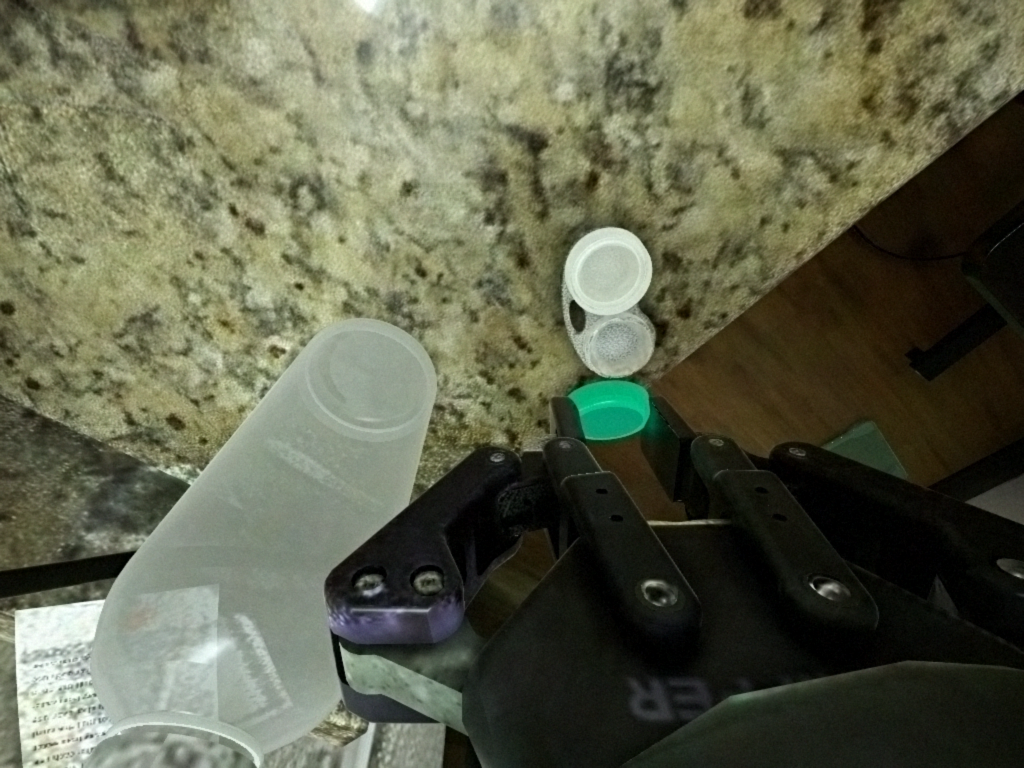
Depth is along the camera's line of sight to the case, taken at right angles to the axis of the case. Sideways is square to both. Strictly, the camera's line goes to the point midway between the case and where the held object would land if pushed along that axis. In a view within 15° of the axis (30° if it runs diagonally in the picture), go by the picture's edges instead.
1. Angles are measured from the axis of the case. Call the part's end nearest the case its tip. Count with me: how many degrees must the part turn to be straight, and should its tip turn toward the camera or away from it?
23.5 degrees, away from the camera.
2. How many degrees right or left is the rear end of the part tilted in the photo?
10.6° left.
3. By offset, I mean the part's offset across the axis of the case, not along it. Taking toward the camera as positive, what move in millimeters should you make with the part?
4.2 mm
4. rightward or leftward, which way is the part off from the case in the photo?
leftward
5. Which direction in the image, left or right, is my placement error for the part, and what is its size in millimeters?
Left, 12.6 mm
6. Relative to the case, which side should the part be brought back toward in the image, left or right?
Right
